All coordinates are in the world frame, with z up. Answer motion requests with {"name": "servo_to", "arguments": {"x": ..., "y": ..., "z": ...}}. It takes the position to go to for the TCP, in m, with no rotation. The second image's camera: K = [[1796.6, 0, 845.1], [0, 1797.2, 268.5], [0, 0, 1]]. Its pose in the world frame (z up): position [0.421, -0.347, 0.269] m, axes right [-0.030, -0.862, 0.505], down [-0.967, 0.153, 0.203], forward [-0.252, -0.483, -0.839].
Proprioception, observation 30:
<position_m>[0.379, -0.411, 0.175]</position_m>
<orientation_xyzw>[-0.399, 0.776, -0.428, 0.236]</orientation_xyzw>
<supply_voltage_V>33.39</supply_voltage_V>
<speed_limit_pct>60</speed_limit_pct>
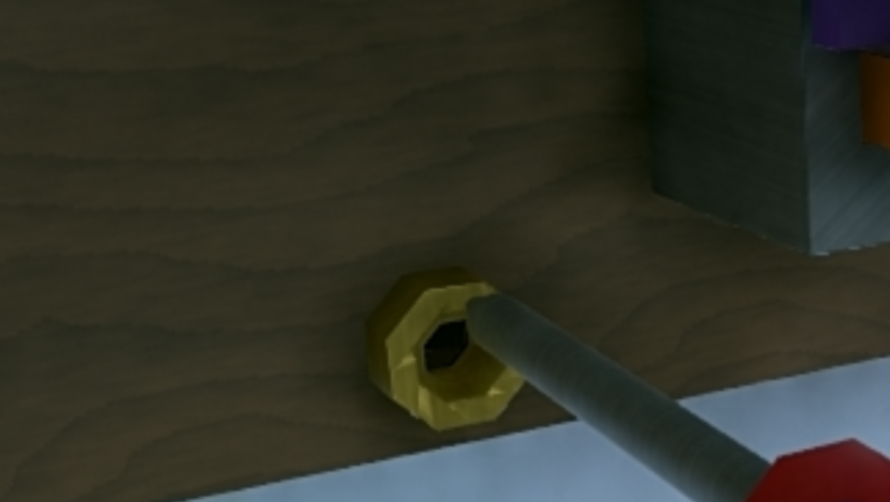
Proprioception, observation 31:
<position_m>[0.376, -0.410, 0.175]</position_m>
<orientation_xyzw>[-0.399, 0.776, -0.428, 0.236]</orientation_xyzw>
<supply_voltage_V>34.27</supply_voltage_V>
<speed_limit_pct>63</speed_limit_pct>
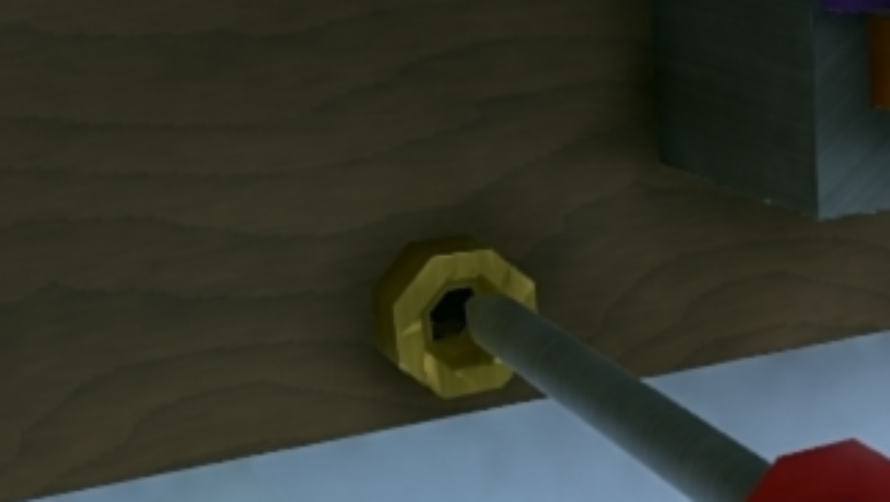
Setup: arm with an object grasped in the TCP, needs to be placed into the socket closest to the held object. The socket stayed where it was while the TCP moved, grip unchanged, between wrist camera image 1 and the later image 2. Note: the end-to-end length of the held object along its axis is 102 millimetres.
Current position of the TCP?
[0.376, -0.410, 0.175]
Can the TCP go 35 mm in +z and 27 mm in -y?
{"name": "servo_to", "arguments": {"x": 0.376, "y": -0.437, "z": 0.210}}
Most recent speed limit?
63%
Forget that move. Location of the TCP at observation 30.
[0.379, -0.411, 0.175]
